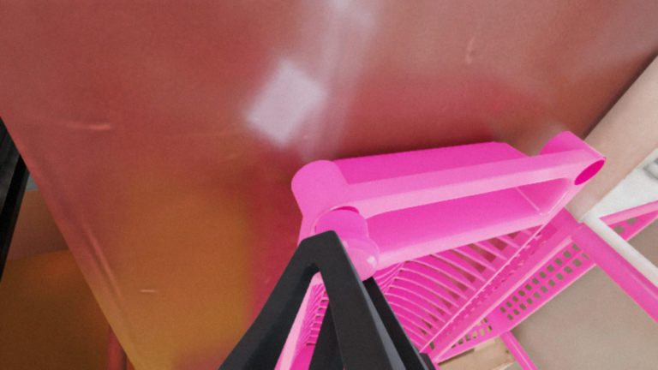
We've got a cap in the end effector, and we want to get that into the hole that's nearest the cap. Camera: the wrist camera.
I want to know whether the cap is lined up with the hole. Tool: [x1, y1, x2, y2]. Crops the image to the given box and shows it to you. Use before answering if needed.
[270, 140, 400, 270]
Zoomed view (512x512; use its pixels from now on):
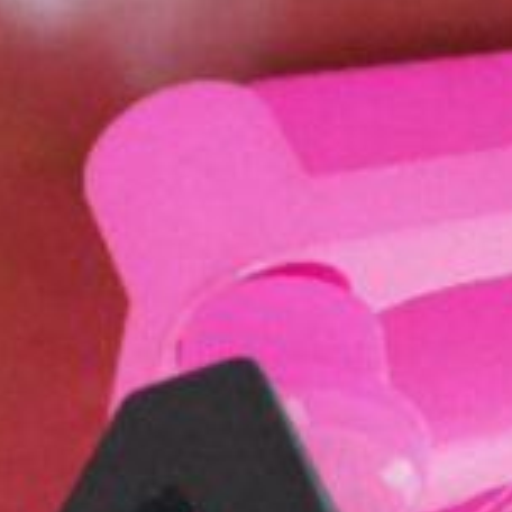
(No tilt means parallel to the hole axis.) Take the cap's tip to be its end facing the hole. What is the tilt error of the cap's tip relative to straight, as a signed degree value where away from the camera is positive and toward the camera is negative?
+10°
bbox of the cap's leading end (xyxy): [182, 275, 383, 401]
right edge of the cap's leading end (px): (379, 321)
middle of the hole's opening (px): (264, 327)
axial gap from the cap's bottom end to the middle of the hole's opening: 12.2 mm
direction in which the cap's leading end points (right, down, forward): [0.01, -0.70, 0.71]
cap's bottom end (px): (282, 341)
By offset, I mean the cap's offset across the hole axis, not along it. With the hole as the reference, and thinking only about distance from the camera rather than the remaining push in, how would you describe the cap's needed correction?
Further from the camera
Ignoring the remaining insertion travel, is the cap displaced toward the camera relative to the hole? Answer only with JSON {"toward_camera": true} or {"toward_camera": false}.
{"toward_camera": true}
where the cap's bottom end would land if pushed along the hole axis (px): (240, 260)
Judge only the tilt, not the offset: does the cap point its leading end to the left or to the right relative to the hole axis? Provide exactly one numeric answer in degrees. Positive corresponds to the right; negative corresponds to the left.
20
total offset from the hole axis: 15.2 mm
